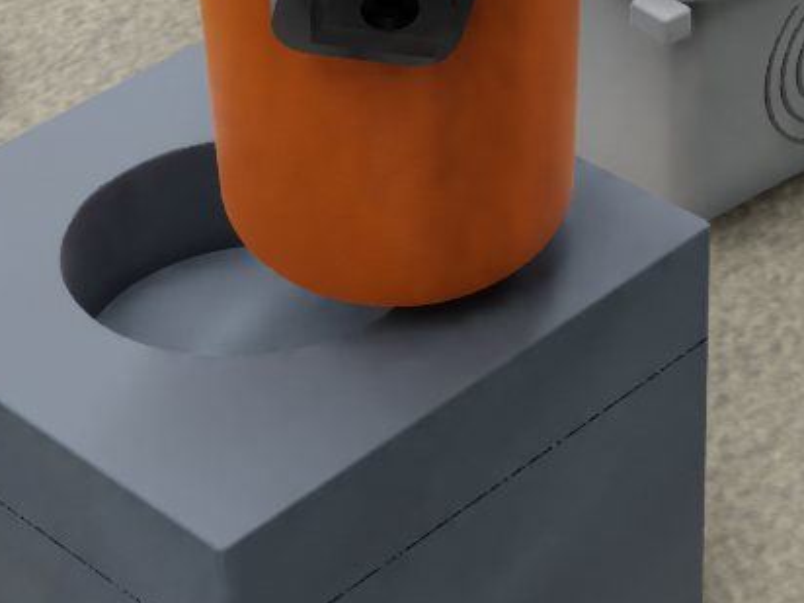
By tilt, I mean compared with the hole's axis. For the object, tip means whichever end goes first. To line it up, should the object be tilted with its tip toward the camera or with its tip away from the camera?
Tilt it 13° with its tip toward the camera.
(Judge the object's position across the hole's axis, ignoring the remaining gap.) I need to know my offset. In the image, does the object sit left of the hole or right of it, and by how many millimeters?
Right of it, 21.0 mm
